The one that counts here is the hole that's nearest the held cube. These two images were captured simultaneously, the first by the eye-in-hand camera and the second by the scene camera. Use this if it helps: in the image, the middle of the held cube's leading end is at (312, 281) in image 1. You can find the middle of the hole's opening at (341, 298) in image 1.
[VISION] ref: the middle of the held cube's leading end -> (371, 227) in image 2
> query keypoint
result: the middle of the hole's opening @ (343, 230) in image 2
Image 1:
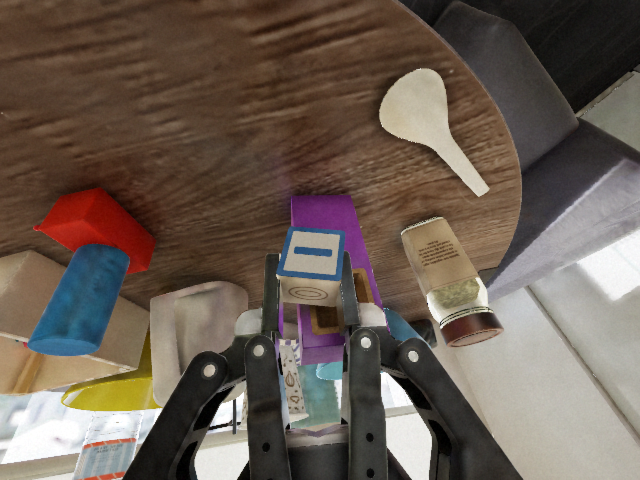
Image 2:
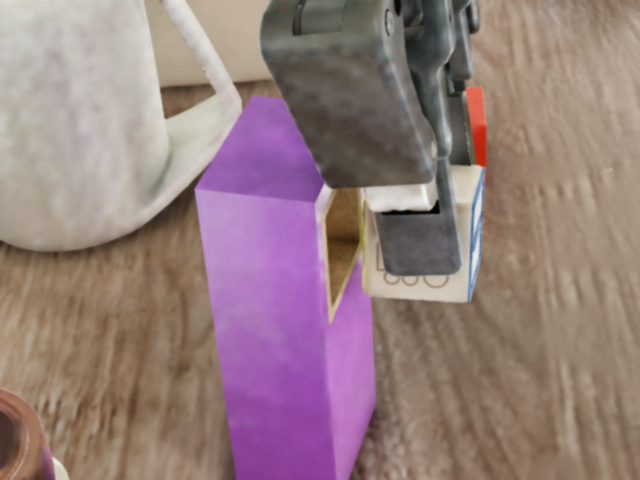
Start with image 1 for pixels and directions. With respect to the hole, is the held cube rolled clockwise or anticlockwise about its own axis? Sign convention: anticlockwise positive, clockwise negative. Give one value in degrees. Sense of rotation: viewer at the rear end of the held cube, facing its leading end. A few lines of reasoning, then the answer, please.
Across its leading end, its midline runs from (287, 278) to (337, 284)
Matched to the hole, that would run from (286, 284) to (337, 279)
So it's rolled about 14° clockwise
Answer: -14
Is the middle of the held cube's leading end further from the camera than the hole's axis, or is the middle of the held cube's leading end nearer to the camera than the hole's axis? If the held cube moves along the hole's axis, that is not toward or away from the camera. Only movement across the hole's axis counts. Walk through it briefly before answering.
Image 1: leading end at (312, 281), hole at (341, 298)
Image 2: leading end at (371, 227), hole at (343, 230)
Let g be the gap along the axis, d the offset away from image 1's camera, and s the offset to the right in image 1
s ≈ -18.2 mm
In image 1 it looks 3.4 mm out along the axis: 0.48 g + 0.87 d + 0.11 s = 3.4
In image 2 it looks 7.8 mm out along the axis: 0.97 g + 0.08 d - 0.23 s = 7.8
Solving: g = 3.4 mm, d = 4.4 mm
Answer: further
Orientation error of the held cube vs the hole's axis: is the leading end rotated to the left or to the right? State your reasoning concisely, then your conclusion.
Leading end at (312, 281)
30 mm back along its center line: (312, 250)
If it were straight, that would be at (316, 249)
The difference has a component of 4.2 px to the left
At about 2.07 px/mm, that's 4.2 / 2.07 = 2.0 mm
Its rear end leans asin(2.0 / 30) = 4° that way, so its leading end points to the right
Answer: right
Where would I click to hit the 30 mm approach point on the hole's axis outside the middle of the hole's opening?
(350, 269)
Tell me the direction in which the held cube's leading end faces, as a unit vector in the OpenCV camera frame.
[-0.02, 0.63, 0.77]
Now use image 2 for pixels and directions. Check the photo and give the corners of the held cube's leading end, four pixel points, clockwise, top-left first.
(381, 160), (379, 256), (361, 297), (362, 195)
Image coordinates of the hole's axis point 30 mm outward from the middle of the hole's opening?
(451, 243)
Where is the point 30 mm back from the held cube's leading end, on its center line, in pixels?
(476, 235)
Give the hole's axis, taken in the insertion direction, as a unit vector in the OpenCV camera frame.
[-0.96, -0.12, 0.26]
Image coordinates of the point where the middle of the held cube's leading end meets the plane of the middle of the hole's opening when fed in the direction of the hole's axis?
(359, 225)
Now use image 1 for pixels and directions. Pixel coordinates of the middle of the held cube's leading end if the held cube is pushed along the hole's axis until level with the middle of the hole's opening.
(312, 284)
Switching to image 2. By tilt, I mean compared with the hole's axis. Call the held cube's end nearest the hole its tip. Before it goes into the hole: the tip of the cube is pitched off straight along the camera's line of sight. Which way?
Toward the lens
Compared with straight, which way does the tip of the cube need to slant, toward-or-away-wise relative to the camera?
Away from the camera
